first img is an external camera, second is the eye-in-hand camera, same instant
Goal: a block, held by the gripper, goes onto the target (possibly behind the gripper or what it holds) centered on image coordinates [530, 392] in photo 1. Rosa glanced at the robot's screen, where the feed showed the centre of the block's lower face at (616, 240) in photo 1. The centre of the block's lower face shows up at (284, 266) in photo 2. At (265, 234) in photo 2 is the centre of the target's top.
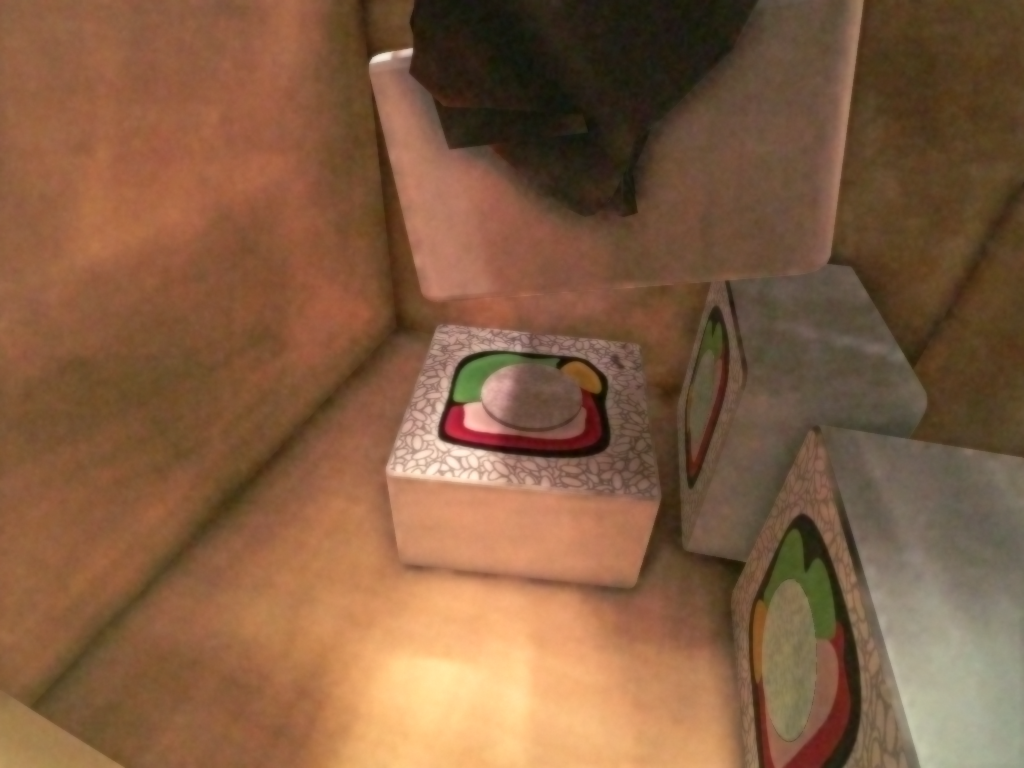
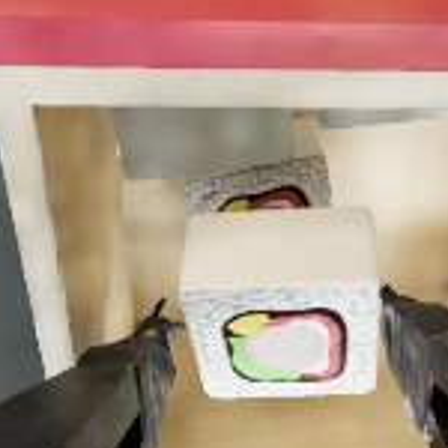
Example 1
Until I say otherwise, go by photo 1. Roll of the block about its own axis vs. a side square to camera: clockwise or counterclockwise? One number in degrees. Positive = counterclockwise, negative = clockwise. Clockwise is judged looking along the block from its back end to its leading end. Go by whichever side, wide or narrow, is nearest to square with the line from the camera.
-4.1
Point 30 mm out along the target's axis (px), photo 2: (277, 308)
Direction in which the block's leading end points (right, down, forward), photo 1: [0.16, 0.86, 0.48]
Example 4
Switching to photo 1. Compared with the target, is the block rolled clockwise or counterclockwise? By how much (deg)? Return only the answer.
Clockwise, 6.4°
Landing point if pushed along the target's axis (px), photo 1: (589, 413)
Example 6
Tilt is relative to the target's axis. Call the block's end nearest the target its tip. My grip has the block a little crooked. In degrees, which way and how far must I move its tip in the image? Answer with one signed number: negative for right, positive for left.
12.1°
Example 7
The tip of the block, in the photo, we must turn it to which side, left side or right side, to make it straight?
left
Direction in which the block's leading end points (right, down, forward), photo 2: [0.00, -0.81, 0.59]
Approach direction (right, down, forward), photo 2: [-0.10, -0.65, 0.75]
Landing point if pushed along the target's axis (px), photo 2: (273, 201)
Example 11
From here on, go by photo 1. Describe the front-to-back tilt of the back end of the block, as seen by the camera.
Leaning away from the camera
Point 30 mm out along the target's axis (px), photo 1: (543, 200)
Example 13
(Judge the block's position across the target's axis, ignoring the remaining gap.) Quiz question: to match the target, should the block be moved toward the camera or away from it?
Away from it
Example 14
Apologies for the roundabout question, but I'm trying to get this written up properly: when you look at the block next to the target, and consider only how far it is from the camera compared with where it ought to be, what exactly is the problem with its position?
It's too close to the camera
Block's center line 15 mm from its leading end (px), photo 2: (285, 322)
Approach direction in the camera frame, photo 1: [-0.03, 0.78, 0.62]
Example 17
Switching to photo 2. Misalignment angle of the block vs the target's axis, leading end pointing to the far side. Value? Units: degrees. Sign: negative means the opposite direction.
-12.3
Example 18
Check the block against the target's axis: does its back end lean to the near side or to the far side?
Far side
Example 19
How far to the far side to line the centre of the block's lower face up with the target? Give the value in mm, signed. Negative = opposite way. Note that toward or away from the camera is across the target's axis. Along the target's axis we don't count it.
9.2
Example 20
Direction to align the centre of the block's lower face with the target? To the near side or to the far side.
Far side
